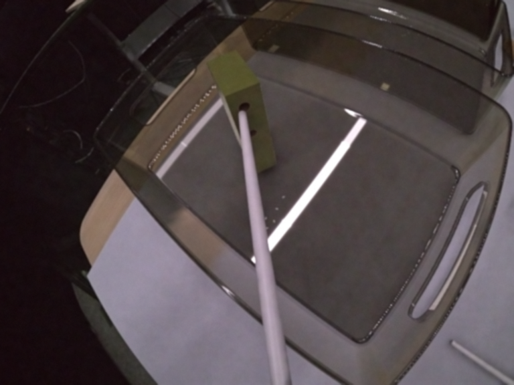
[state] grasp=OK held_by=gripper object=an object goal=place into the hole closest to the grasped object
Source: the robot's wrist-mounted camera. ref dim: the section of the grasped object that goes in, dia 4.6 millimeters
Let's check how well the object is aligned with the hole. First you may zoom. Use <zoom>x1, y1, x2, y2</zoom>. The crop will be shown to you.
<zoom>210, 70, 310, 170</zoom>
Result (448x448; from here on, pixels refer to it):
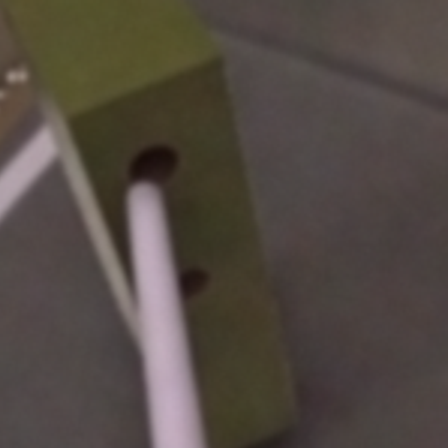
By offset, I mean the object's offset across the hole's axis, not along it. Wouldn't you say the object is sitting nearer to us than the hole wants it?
No
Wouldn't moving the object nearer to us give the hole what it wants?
Yes
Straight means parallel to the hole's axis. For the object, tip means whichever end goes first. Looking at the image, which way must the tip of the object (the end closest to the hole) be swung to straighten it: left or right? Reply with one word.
left
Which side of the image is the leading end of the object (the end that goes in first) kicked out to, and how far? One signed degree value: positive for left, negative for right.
-12°
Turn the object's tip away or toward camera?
toward
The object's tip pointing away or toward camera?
away
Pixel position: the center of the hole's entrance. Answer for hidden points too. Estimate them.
[153, 166]
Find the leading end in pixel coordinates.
[143, 192]
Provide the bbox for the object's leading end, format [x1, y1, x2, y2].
[126, 178, 161, 205]
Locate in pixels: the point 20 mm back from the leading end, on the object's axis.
[159, 303]
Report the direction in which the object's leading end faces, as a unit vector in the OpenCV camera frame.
[-0.13, -0.83, 0.55]
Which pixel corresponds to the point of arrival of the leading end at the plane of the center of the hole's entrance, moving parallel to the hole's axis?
[139, 184]
